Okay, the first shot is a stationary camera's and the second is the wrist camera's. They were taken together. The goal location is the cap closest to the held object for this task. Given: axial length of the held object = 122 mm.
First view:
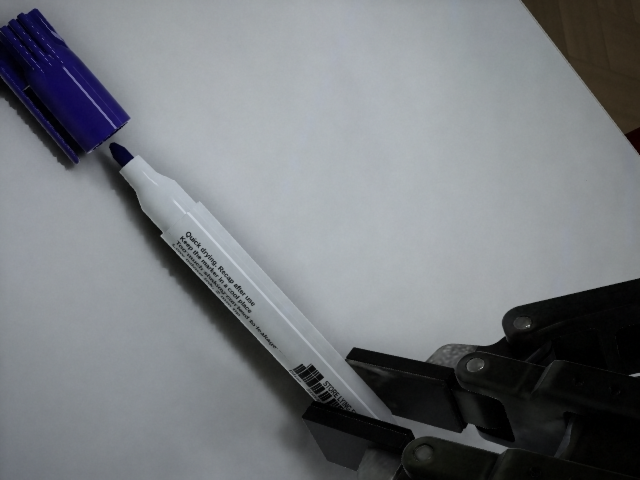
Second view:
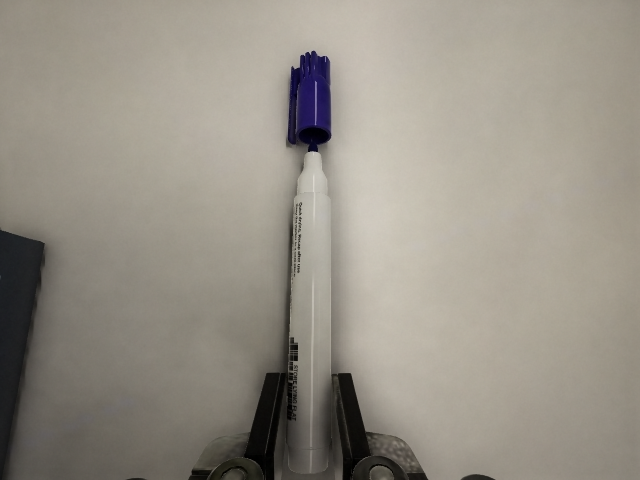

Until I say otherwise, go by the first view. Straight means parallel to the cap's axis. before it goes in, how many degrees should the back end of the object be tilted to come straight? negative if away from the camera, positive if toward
-4.7°

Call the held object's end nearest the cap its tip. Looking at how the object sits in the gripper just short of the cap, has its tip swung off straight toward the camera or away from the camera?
Its tip has swung 4.7° away from the camera.

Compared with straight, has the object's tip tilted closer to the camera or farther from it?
Farther from the camera.

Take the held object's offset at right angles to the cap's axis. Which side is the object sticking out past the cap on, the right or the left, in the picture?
left

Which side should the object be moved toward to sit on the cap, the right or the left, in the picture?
right

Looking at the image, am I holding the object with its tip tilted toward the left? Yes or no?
Yes

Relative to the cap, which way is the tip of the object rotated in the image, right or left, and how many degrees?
Left, 2.1 degrees

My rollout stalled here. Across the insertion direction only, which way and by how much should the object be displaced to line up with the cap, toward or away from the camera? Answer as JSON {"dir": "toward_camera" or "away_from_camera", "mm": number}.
{"dir": "toward_camera", "mm": 1.7}

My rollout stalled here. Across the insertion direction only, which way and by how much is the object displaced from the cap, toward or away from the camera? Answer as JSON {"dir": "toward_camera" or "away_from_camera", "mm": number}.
{"dir": "away_from_camera", "mm": 1.7}
